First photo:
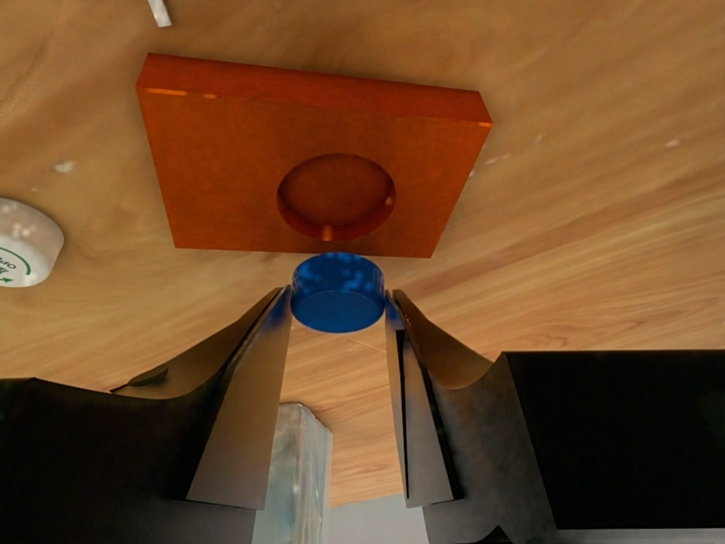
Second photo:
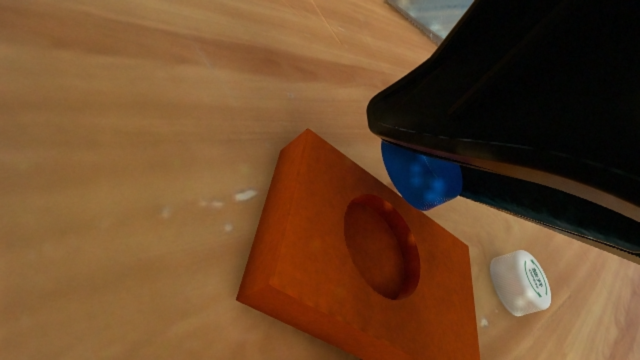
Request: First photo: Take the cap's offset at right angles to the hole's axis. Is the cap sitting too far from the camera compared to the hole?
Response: Yes

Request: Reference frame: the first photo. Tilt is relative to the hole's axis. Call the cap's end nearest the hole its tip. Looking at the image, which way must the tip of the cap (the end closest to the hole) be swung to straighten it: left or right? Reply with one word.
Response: left

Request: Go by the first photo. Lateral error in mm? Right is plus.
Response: -1 mm

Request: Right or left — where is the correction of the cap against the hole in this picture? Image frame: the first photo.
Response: Right

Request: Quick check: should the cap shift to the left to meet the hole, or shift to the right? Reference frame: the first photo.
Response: It should shift to the right.
